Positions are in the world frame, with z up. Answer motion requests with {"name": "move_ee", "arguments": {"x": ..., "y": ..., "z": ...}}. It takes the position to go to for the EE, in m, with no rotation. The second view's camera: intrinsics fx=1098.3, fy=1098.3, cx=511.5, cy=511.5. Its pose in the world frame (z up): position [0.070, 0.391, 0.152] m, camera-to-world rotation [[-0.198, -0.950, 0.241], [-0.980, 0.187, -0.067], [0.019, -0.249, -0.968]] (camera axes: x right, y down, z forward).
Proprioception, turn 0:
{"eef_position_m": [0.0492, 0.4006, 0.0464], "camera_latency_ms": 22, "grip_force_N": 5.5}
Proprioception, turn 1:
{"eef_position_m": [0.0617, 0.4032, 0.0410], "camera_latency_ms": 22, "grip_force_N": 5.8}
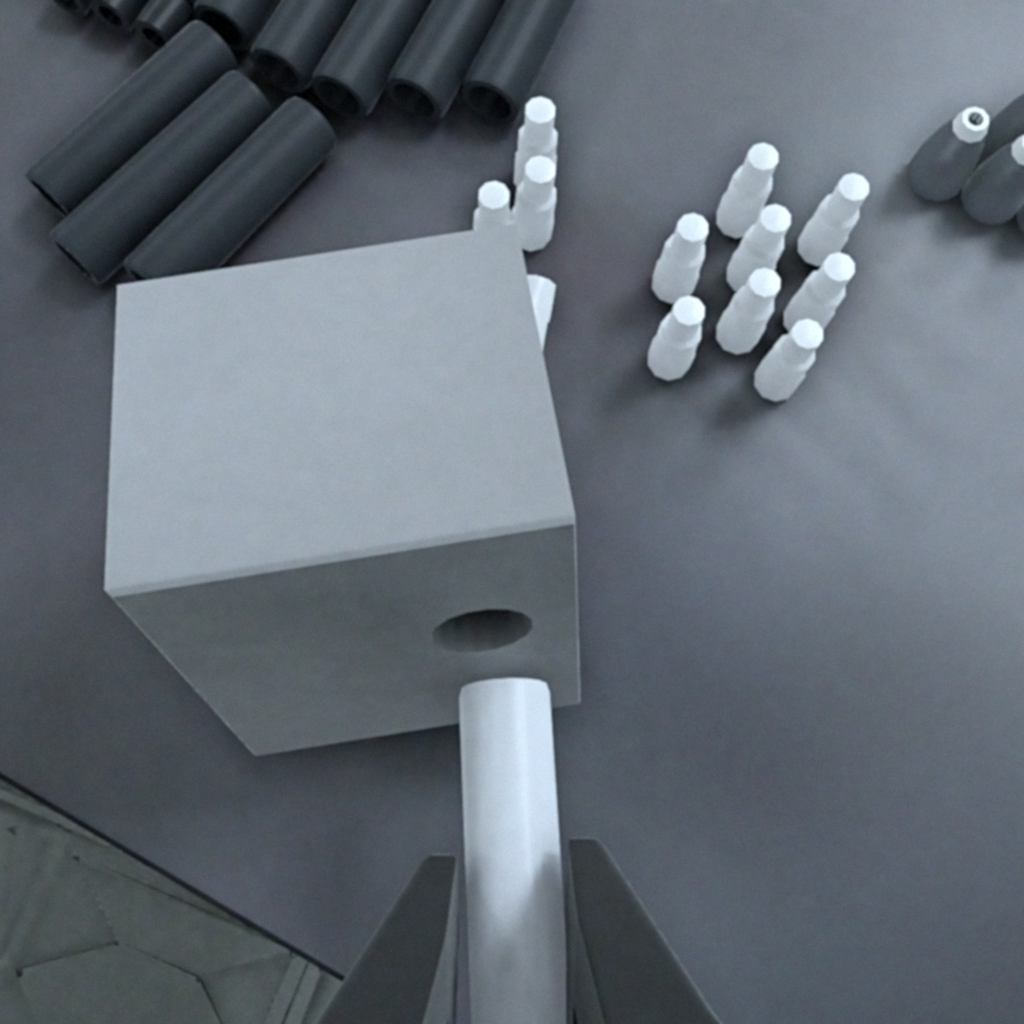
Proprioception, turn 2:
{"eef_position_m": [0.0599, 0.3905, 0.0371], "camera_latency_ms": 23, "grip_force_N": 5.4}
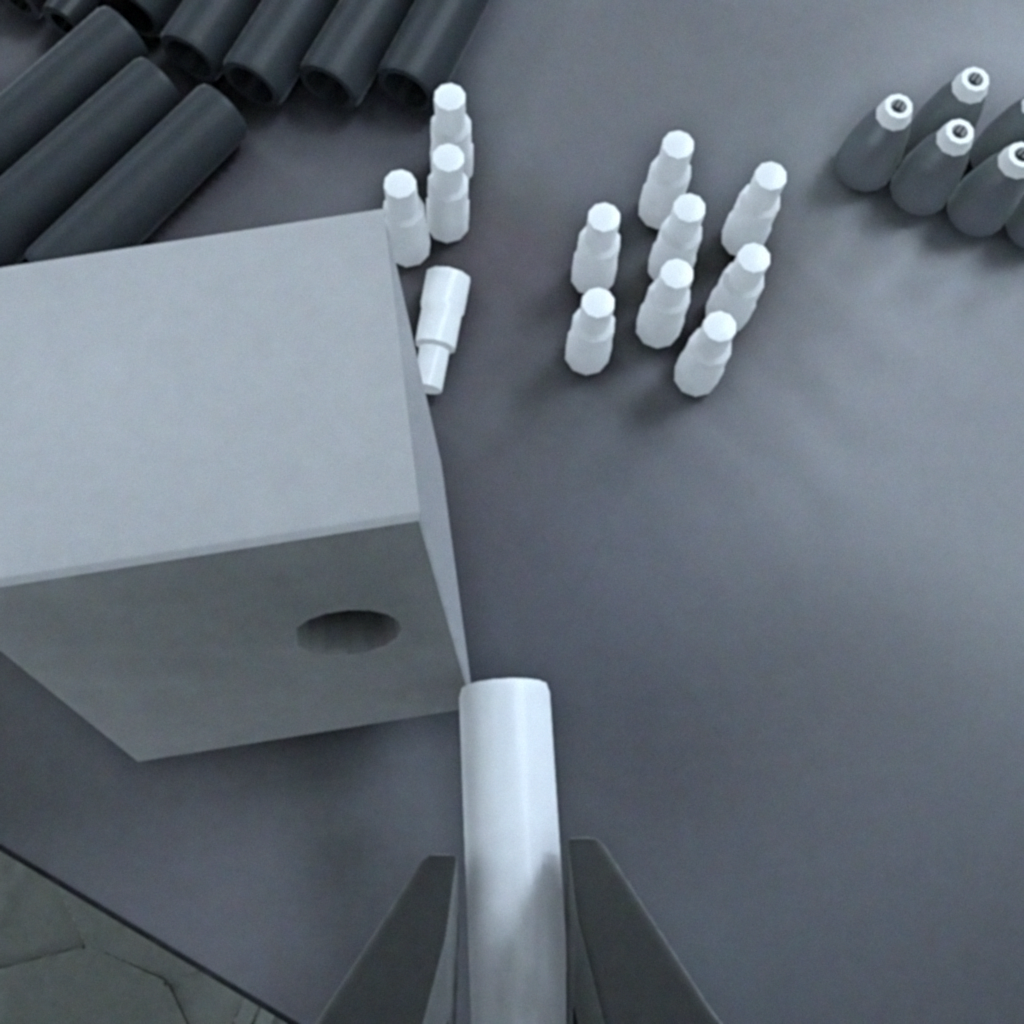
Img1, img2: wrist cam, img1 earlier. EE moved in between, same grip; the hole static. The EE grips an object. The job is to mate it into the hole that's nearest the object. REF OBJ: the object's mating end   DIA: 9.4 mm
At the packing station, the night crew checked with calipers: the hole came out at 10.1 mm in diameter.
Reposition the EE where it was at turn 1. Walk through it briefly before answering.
Now at [0.0599, 0.3905, 0.0371]
Move by [0.0018, 0.0127, 0.0039]
x: 0.0599 + 0.0018 = 0.0617
y: 0.3905 + 0.0127 = 0.4032
z: 0.0371 + 0.0039 = 0.0410
Answer: {"name": "move_ee", "arguments": {"x": 0.0617, "y": 0.4032, "z": 0.0410}}
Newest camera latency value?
23 ms
